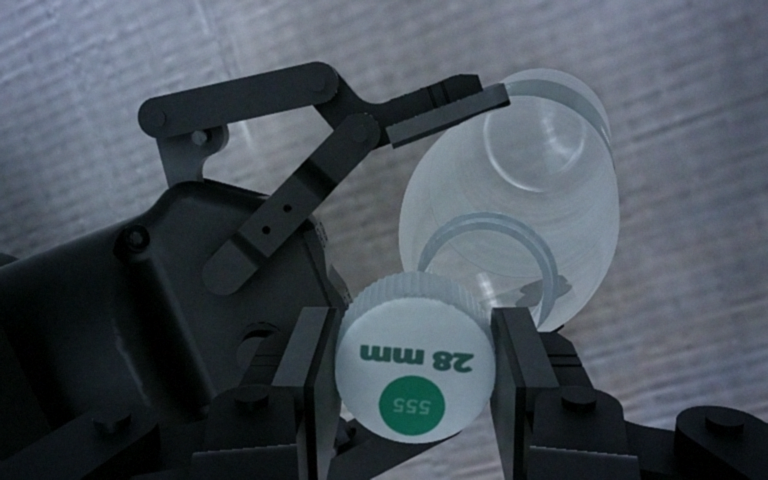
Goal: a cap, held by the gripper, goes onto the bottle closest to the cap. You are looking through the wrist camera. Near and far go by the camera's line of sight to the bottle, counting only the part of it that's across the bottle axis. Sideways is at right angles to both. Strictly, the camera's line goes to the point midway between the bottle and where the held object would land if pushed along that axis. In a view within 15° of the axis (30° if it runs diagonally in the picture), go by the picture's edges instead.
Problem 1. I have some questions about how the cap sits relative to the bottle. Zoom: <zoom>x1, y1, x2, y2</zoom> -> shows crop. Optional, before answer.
<zoom>210, 90, 600, 480</zoom>
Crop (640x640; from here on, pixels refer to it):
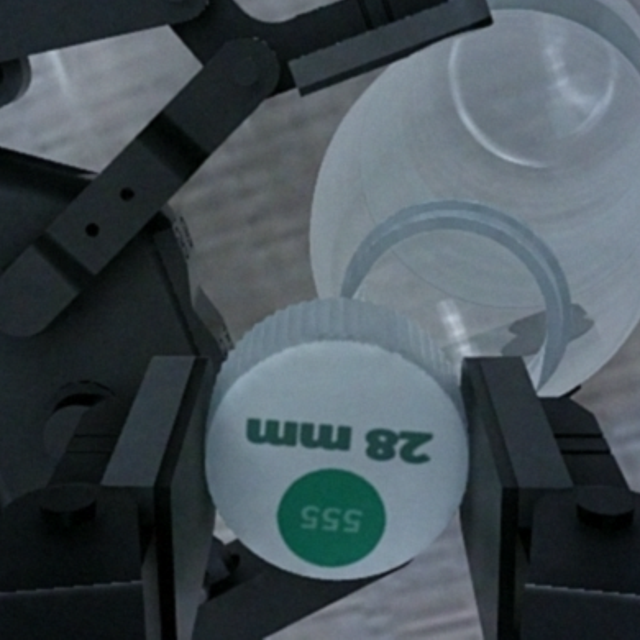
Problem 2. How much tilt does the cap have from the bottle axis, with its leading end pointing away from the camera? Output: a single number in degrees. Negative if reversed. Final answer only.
5
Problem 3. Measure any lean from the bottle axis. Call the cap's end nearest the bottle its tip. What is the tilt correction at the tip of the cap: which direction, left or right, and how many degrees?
Right, 11°
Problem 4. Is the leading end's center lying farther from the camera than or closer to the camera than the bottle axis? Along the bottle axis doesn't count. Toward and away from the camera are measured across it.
farther
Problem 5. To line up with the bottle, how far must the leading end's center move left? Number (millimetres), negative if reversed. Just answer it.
-8.1
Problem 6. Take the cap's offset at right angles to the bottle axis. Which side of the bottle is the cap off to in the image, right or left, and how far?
Left, 8.1 mm
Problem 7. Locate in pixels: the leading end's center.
(336, 416)
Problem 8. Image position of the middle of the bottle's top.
(438, 353)
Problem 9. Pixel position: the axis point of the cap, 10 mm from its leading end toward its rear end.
(336, 450)
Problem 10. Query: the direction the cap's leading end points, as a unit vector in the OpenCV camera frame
[0.03, -0.26, 0.96]
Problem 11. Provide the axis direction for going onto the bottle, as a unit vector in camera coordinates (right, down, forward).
[0.24, -0.27, 0.93]
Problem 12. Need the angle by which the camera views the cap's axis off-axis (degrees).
23°
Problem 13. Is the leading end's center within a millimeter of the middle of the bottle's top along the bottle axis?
no
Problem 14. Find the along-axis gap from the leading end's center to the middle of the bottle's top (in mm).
11.3 mm
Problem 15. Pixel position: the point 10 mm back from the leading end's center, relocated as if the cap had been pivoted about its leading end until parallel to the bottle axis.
(318, 450)
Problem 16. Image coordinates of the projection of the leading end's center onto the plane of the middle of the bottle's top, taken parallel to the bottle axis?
(354, 383)
